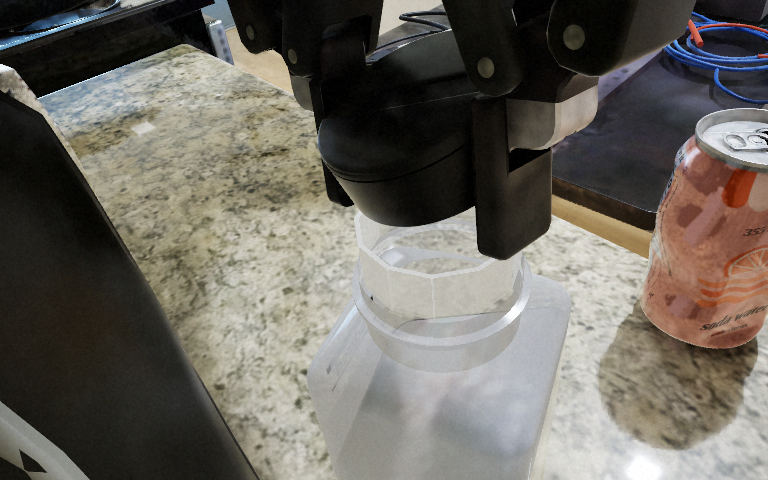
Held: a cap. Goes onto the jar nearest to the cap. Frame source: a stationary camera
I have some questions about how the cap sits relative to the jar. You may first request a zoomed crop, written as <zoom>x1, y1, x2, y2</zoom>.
<zoom>290, 40, 580, 330</zoom>
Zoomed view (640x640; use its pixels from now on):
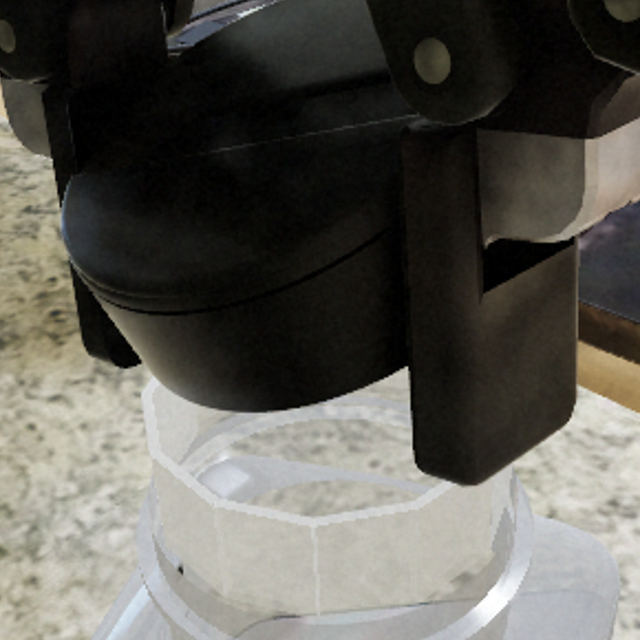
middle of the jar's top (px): (324,394)
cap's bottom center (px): (330,249)
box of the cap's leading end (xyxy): [140, 106, 546, 417]
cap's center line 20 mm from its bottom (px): (260,120)
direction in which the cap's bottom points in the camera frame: [0.45, 0.63, 0.63]
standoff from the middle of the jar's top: 16.4 mm
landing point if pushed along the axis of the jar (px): (335,357)
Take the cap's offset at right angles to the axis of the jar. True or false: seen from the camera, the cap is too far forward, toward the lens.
False
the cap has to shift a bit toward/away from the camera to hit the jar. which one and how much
toward, 7.7 mm
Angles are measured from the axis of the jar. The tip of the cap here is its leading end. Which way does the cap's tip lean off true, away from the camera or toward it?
Away
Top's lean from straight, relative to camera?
5.4° toward the camera.
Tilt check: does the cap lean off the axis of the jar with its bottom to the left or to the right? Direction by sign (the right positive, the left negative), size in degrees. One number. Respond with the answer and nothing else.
21.1
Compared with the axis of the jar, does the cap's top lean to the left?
yes
